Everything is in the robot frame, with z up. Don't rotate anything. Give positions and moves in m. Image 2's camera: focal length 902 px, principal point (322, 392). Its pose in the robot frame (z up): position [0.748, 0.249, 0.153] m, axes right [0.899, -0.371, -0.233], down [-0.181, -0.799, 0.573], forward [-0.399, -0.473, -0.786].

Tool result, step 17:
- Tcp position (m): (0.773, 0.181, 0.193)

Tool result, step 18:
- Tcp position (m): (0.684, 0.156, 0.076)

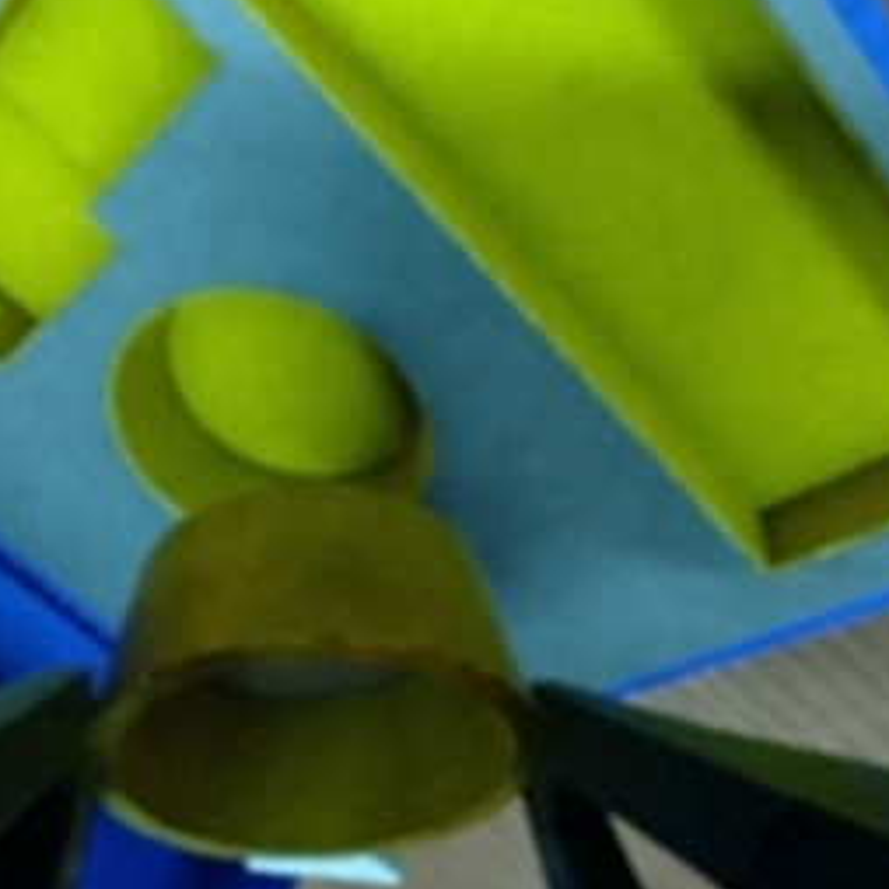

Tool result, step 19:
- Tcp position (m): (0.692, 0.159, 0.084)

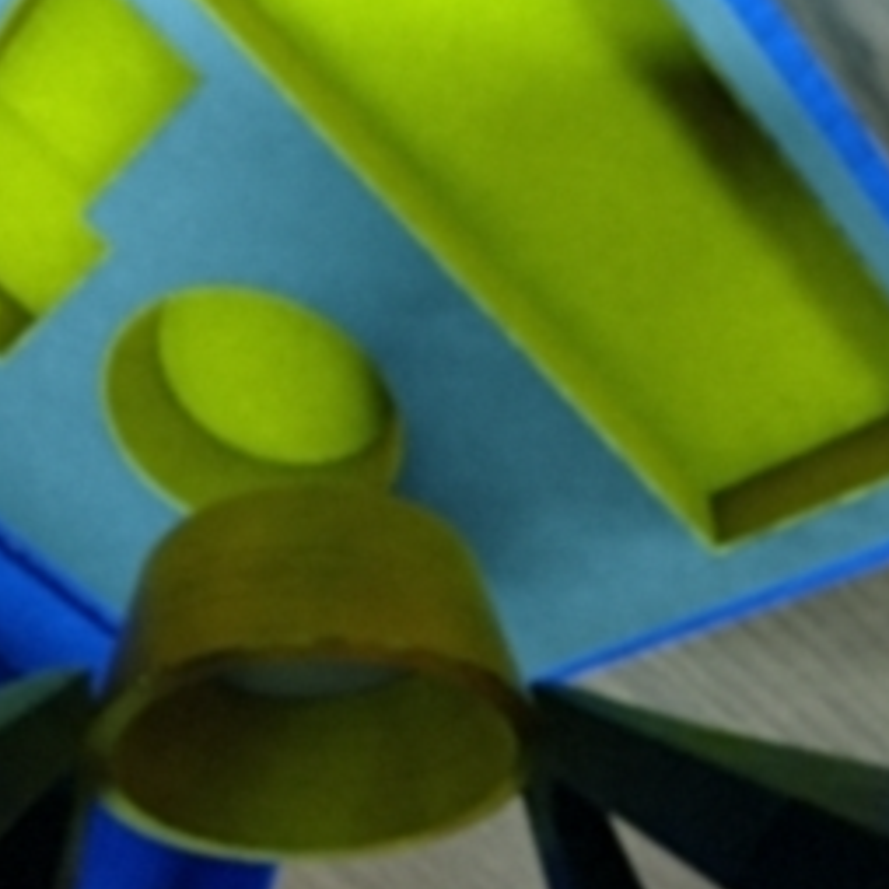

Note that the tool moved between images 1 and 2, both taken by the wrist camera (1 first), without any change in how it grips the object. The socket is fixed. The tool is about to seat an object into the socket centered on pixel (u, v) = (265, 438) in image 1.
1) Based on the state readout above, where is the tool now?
(0.692, 0.159, 0.084)
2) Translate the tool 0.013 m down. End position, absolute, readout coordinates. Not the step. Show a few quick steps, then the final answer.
Now at (0.692, 0.159, 0.084)
Move by (0.000, 0.000, -0.013)
x: 0.692 + 0.000 = 0.692
y: 0.159 + 0.000 = 0.159
z: 0.084 - 0.013 = 0.071
=> (0.692, 0.159, 0.071)
